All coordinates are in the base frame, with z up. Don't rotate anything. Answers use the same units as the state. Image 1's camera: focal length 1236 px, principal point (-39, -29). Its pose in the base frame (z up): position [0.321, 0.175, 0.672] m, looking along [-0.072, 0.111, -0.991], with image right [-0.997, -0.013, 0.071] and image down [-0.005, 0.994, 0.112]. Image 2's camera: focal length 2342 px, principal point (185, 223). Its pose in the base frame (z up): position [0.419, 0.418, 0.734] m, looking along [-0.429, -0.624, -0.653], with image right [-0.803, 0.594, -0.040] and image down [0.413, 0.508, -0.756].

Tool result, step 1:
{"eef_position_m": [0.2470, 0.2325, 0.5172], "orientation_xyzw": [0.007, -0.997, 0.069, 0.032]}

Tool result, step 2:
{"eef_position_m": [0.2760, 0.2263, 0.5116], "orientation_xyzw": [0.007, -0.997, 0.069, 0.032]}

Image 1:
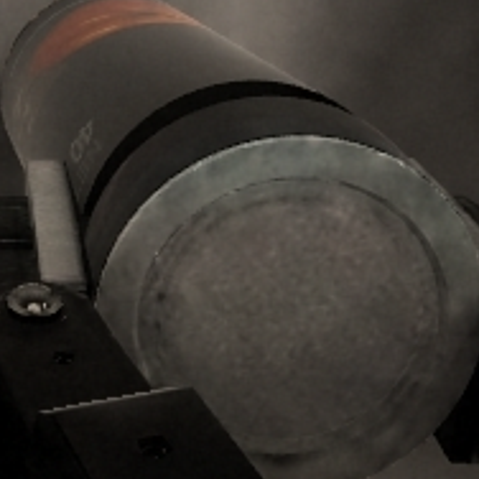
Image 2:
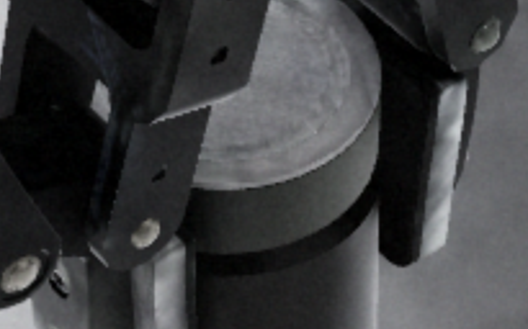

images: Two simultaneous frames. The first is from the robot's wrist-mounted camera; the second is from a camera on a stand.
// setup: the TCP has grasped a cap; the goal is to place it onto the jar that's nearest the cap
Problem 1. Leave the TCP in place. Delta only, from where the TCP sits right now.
[0.0000, 0.0000, 0.0000]
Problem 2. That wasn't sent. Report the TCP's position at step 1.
[0.2470, 0.2325, 0.5172]
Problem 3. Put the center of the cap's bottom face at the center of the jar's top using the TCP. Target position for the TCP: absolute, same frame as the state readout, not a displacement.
[0.2756, 0.2264, 0.5051]
